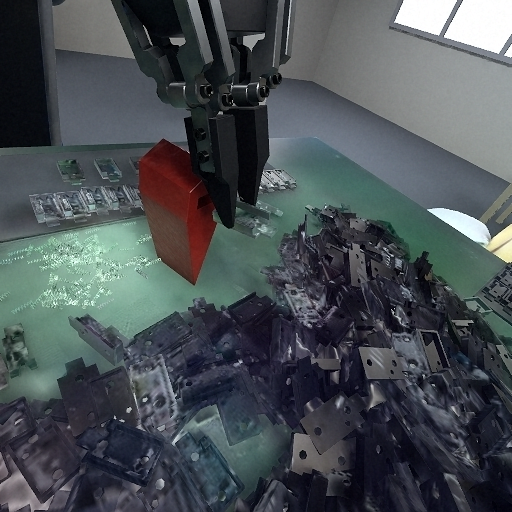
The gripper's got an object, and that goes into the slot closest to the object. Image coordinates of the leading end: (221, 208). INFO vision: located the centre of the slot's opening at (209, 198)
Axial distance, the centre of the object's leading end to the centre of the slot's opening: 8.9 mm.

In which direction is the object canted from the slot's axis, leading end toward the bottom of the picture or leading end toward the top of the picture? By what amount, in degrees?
8° down
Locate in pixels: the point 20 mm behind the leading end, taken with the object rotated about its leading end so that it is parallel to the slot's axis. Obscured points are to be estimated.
(247, 224)
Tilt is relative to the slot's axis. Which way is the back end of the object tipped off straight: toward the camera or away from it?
The back end is tipped toward the camera.
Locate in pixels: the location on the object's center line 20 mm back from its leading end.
(248, 219)
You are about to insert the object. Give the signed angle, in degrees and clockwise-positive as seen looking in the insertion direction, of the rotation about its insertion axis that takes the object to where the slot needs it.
+10°
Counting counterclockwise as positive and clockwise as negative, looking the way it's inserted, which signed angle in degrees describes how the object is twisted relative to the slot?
10°
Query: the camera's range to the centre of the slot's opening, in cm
19.0 cm
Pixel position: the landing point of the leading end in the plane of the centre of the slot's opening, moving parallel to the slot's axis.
(210, 201)
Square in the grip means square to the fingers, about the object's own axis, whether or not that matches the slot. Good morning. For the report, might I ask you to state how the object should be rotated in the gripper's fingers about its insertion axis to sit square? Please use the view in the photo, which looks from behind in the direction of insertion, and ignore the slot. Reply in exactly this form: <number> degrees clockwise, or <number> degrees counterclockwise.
7 degrees clockwise
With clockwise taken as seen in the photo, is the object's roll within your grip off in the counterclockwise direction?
Yes
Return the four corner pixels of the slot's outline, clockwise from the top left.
(198, 198), (220, 188), (218, 199), (196, 209)
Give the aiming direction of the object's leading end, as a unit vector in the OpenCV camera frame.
[-0.83, -0.39, 0.40]
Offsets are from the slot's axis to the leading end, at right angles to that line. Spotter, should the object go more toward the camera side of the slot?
Yes
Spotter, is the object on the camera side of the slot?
No
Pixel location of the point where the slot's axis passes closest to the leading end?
(220, 205)
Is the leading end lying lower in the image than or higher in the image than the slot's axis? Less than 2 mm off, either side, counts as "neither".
neither
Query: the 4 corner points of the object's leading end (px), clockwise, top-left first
(211, 211), (230, 196), (231, 205), (212, 220)
